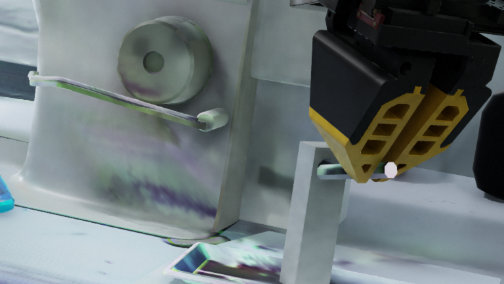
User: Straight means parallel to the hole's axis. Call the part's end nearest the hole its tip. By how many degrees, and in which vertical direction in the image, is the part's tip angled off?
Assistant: 13.8° down
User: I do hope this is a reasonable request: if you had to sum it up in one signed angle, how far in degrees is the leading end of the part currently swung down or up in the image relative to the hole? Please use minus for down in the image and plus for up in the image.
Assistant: -13.8°
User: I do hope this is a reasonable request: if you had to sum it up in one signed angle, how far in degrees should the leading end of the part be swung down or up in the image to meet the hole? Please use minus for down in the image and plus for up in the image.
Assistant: +13.8°
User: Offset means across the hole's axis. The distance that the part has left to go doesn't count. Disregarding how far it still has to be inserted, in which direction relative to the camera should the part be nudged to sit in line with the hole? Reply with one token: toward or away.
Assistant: away
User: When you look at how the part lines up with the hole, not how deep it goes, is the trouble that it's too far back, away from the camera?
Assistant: No
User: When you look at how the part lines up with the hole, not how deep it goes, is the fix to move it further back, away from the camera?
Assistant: Yes
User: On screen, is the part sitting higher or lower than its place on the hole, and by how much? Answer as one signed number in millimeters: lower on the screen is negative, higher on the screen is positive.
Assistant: -2 mm
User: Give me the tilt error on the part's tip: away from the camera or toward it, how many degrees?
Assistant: Away from the camera, 5.3°
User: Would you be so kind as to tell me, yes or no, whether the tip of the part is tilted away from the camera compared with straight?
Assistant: Yes
